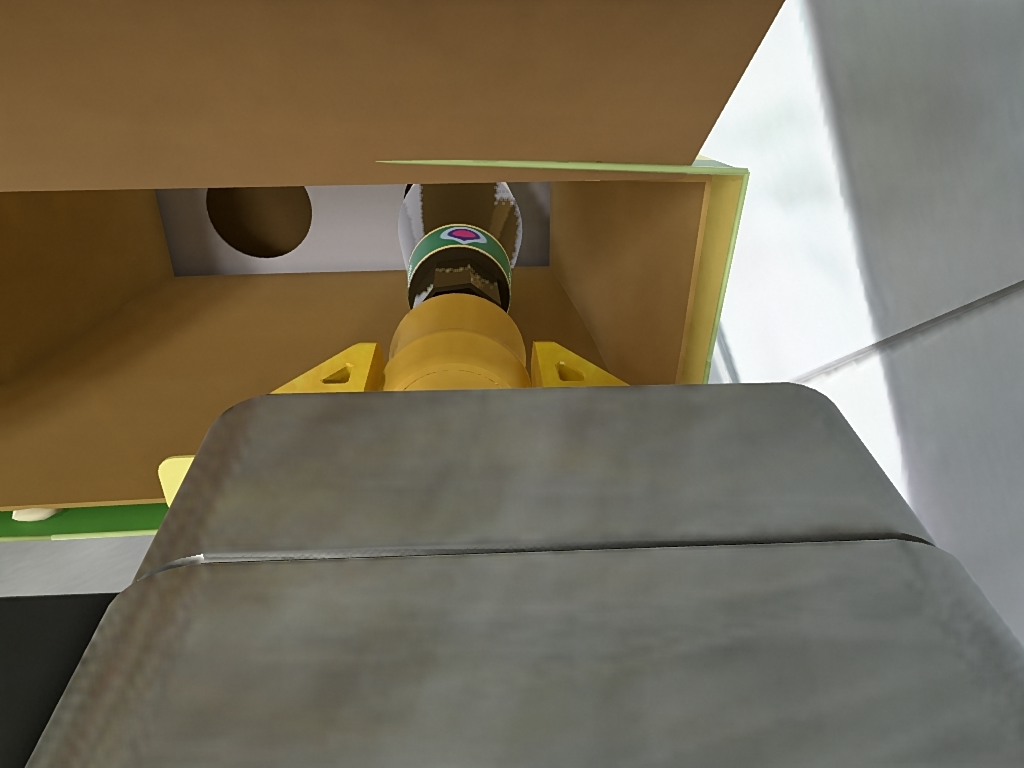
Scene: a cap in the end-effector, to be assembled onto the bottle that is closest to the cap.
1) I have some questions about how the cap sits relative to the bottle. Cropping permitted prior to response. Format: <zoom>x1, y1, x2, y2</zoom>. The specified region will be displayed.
<zoom>340, 210, 560, 430</zoom>
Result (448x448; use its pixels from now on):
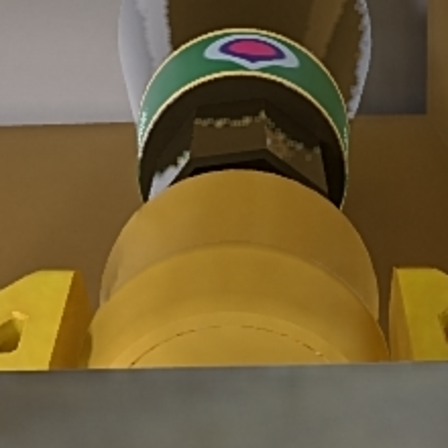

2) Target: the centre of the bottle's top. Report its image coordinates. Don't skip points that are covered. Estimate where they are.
[242, 241]

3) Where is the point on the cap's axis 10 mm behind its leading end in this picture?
[239, 334]

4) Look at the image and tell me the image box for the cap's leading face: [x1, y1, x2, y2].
[104, 169, 376, 414]

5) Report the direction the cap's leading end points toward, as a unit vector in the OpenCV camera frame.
[-0.05, -0.47, 0.88]

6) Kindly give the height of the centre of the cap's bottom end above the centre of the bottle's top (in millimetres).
26.3

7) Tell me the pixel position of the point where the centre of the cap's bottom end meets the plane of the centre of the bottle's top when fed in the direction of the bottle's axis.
[242, 227]

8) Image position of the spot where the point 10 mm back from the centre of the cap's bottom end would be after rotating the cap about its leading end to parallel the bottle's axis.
[240, 330]

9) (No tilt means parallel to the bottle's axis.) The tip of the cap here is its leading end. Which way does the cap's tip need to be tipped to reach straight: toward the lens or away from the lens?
Away from the lens, by 3.3°.

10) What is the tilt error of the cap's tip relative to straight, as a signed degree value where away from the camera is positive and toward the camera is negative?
-3.3°

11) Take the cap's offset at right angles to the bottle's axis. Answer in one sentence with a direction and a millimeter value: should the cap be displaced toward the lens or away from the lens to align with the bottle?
It should be displaced 2.1 mm away from the lens.

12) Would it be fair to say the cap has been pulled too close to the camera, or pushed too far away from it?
pulled
